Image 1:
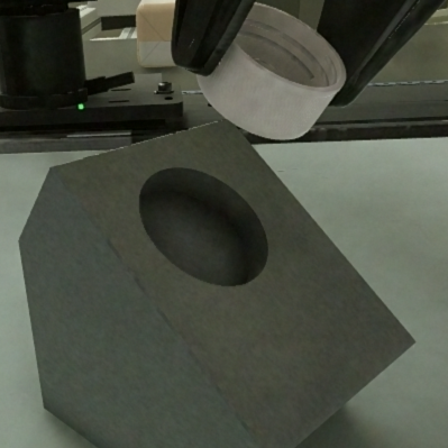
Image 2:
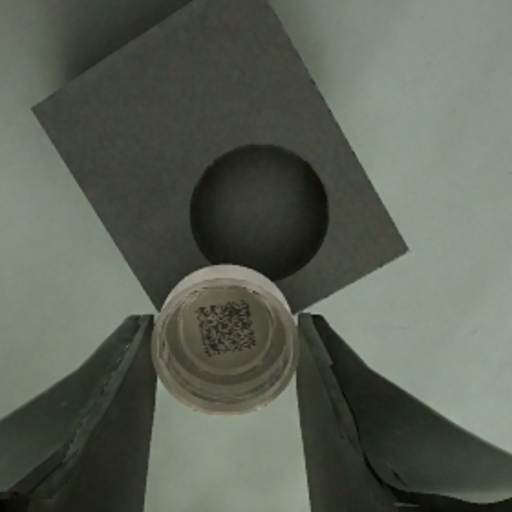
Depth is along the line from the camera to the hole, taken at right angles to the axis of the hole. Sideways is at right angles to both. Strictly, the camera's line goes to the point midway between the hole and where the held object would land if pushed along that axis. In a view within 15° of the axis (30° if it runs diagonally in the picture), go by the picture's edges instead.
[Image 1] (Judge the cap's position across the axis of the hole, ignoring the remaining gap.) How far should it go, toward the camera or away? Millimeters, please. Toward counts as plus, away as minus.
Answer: +22.0 mm

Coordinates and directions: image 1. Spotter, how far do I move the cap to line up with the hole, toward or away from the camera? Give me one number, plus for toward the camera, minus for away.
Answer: +22.0 mm

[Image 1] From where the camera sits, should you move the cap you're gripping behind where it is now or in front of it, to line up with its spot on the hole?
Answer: In front

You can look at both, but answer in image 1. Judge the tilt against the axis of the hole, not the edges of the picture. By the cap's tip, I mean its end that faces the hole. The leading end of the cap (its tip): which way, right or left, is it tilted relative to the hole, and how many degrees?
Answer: Right, 5°

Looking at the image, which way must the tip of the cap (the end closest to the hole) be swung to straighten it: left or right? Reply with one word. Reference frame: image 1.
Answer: left

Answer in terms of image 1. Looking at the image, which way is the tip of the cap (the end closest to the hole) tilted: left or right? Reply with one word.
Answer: right
